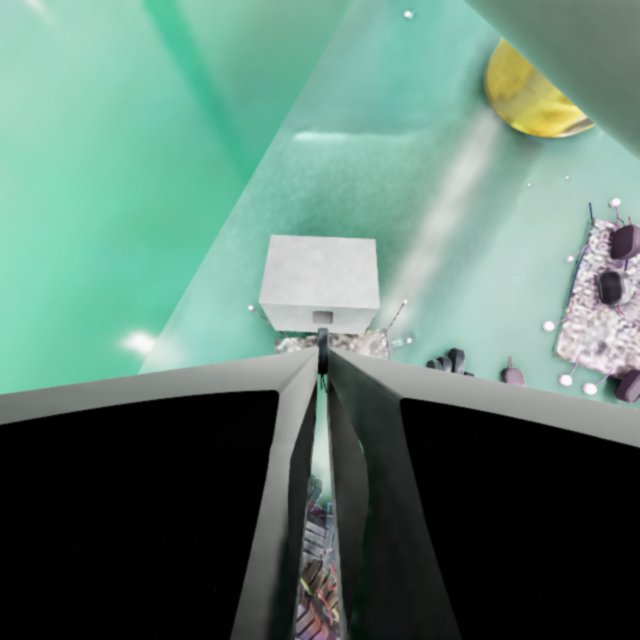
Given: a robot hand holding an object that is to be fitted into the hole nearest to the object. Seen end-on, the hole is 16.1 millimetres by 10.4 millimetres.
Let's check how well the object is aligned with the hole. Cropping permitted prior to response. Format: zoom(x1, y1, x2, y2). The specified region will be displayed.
zoom(270, 280, 410, 420)
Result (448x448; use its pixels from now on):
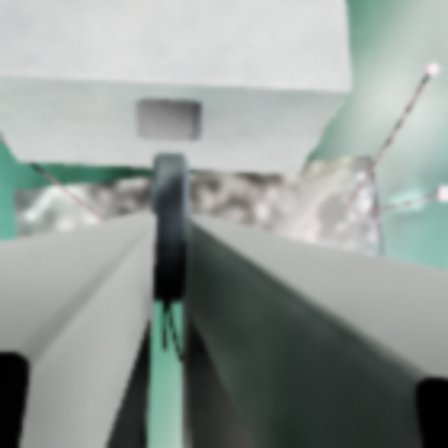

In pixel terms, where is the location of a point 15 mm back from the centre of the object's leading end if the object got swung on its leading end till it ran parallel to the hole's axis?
(166,264)

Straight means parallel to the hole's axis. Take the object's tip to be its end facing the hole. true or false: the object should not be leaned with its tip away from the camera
true

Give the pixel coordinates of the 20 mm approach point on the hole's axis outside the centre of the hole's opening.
(163,250)

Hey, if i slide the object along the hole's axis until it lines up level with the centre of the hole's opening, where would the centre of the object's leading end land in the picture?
(172,117)

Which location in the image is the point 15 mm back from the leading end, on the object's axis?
(169,250)

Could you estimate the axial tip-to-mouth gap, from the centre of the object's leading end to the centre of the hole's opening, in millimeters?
7.3

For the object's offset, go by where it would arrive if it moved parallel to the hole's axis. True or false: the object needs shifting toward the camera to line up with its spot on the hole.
False

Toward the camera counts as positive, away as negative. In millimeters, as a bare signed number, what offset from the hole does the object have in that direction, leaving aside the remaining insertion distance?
1.9

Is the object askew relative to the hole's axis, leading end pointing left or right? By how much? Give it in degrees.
1° left

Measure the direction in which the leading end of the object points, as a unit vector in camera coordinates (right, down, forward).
[0.03, -0.73, 0.68]

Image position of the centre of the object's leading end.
(170,162)

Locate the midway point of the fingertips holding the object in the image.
(169,261)

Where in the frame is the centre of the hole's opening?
(169,121)
